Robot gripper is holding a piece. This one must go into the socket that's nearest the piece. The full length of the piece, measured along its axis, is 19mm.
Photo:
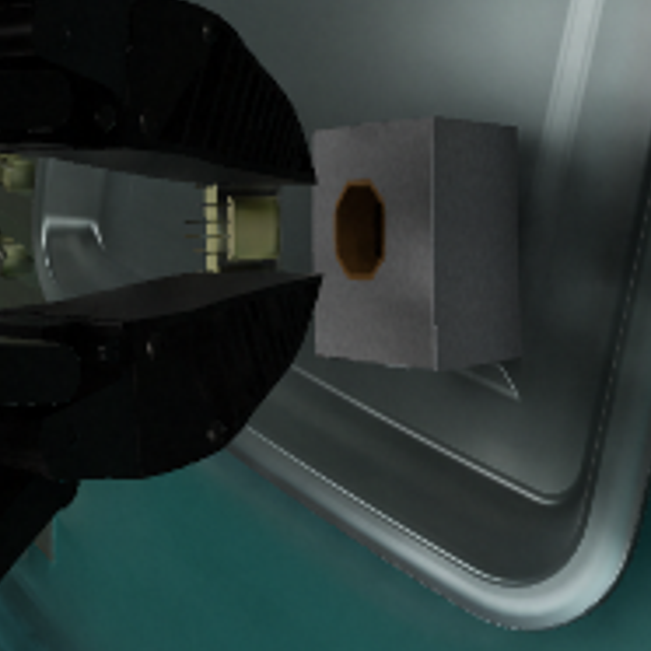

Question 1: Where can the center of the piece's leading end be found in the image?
(276, 228)
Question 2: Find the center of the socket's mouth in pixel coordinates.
(359, 230)
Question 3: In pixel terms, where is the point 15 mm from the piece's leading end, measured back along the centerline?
(209, 229)
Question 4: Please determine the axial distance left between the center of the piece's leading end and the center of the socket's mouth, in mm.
21.8 mm
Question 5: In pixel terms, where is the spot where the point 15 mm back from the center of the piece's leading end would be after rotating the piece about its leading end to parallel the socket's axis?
(216, 228)
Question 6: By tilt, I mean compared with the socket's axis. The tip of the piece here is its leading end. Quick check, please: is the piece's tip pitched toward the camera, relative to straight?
Yes
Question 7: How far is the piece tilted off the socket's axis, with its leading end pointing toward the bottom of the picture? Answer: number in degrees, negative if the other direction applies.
0
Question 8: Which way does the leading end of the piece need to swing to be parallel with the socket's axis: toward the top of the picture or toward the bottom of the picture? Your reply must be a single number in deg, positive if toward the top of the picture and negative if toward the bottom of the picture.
0
